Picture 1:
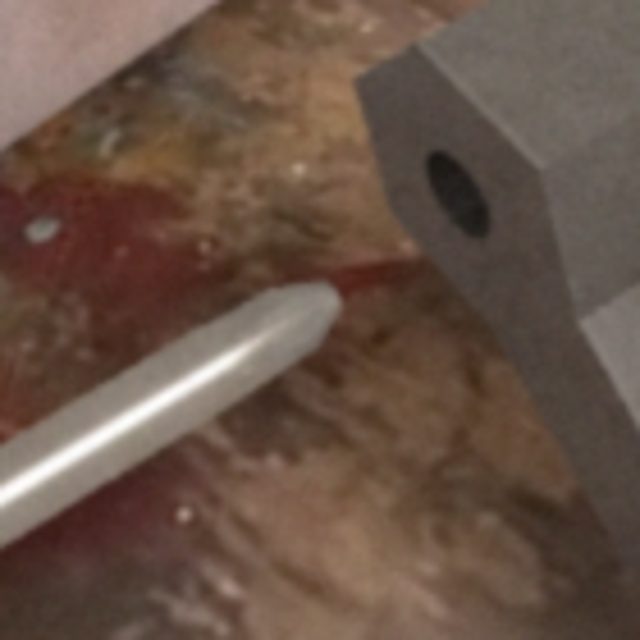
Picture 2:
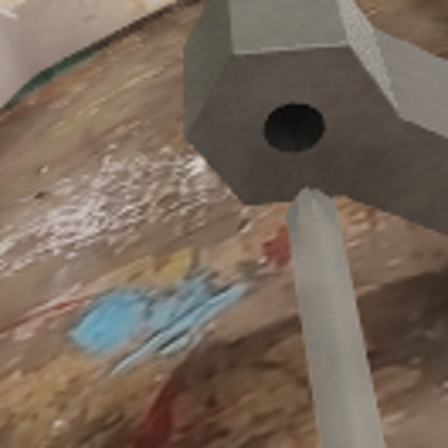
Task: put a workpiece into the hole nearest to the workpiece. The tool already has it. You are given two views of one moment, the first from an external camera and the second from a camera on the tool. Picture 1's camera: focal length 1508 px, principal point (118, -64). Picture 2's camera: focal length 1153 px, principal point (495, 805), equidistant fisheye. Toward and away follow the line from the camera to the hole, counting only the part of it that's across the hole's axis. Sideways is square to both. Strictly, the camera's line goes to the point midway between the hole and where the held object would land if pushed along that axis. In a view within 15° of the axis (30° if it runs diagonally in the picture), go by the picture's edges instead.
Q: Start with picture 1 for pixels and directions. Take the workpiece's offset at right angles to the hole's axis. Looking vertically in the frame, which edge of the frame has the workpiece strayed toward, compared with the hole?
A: The bottom edge

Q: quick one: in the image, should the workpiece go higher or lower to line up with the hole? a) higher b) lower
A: a

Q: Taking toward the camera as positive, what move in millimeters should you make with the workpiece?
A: 2.1 mm

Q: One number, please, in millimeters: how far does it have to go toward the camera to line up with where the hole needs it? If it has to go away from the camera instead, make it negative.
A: +2.1 mm
